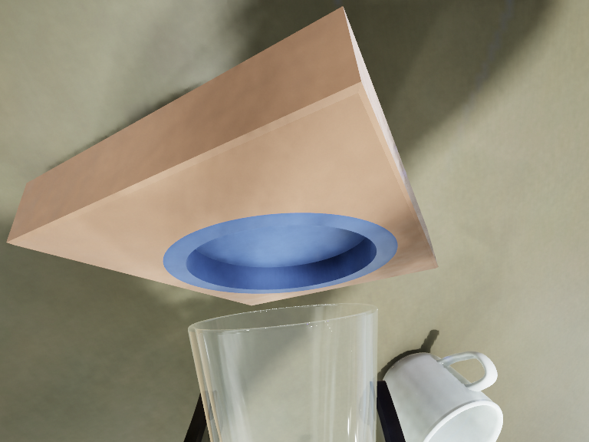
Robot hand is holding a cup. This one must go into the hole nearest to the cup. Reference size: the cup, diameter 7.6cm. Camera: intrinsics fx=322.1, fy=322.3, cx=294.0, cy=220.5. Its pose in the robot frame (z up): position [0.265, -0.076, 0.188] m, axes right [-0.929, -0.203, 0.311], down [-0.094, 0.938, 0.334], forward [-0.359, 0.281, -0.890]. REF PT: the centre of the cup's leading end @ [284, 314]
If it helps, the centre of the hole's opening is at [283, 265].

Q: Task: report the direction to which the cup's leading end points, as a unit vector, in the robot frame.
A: [0.12, -0.84, -0.52]
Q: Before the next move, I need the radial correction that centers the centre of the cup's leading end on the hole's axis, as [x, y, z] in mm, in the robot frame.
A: [2.2, -6.0, 5.9]
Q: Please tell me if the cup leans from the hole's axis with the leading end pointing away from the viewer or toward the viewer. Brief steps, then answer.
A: If it were straight, the cup would be seen about 80° from end-on
It's seen about 95° from end-on
Its rear end leans 95 - 80 = 15° away from the viewer, so its leading end points toward the viewer
Answer: Toward
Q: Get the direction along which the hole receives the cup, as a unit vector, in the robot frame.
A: [0.00, -0.70, -0.72]
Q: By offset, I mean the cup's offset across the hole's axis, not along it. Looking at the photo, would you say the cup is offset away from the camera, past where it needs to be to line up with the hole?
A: Yes
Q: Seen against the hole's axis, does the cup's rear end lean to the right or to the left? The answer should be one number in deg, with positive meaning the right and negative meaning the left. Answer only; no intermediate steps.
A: 1
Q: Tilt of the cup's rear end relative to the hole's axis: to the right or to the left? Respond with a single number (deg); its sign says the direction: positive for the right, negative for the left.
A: 1
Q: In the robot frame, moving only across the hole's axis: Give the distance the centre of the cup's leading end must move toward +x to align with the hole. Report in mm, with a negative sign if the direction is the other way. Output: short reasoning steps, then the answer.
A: Move to the right ≈ 0.9 mm, along [-0.94, -0.25, 0.24]
Move away from the viewer ≈ -8.7 mm, along [-0.35, 0.67, -0.65]
x: 0.9 × -0.94 + -8.7 × -0.35 = 2.2 mm
Answer: 2.2
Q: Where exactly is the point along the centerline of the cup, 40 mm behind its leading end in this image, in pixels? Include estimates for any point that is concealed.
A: [293, 419]
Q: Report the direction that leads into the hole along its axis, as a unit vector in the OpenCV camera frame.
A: [-0.08, -0.89, 0.44]
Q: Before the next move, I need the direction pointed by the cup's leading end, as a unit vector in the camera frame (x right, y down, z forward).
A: [-0.10, -0.98, 0.19]
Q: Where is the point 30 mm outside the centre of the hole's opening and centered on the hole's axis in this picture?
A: [288, 341]
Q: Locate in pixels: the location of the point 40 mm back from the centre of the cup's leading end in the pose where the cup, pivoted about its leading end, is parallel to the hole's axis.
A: [291, 427]
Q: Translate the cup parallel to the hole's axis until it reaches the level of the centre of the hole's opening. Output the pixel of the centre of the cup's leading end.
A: [281, 271]
